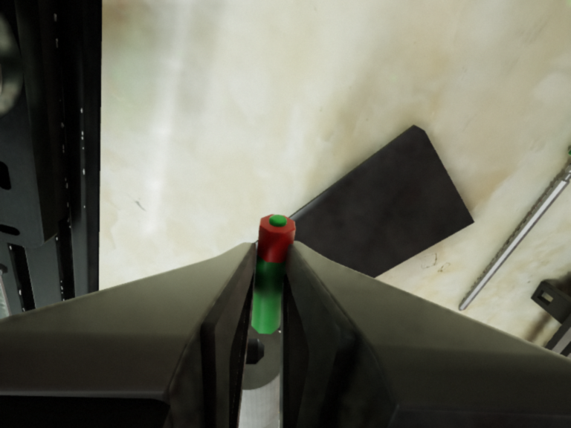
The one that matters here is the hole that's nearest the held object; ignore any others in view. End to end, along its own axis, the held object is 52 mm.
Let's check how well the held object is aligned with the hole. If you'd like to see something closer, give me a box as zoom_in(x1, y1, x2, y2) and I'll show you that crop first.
zoom_in(150, 218, 360, 428)
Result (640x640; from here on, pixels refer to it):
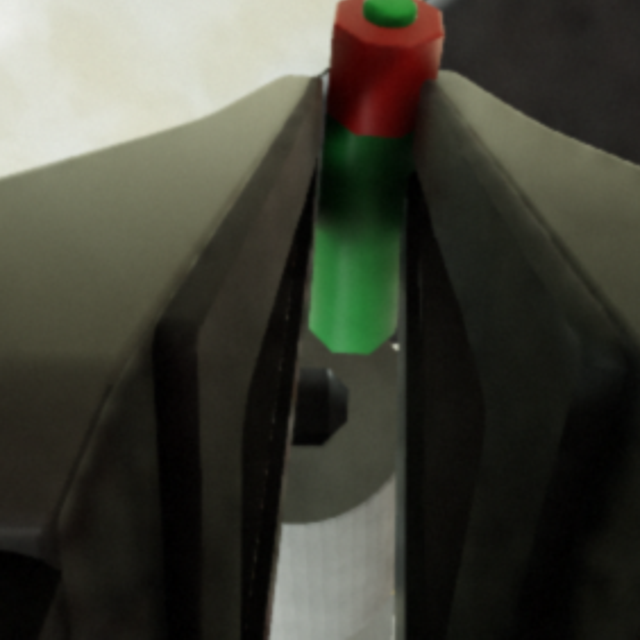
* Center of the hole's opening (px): [308, 404]
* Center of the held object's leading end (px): [352, 317]
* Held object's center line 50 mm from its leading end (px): [389, 16]
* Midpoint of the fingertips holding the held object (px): [374, 126]
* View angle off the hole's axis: 31.0°
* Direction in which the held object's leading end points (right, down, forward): [-0.12, 0.87, 0.47]
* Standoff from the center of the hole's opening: 27.3 mm
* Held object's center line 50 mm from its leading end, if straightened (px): [352, 20]
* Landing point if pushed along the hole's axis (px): [352, 427]
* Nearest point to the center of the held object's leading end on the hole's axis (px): [302, 295]
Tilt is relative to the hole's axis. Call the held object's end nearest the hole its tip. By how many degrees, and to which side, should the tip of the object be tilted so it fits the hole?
4.6° to the right
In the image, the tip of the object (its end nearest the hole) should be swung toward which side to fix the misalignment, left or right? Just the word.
right
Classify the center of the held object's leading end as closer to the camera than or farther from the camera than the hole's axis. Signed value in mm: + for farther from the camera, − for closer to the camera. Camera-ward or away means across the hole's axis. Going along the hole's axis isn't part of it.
-4.3
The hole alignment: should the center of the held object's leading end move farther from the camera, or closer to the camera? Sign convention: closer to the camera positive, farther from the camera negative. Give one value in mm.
-4.3
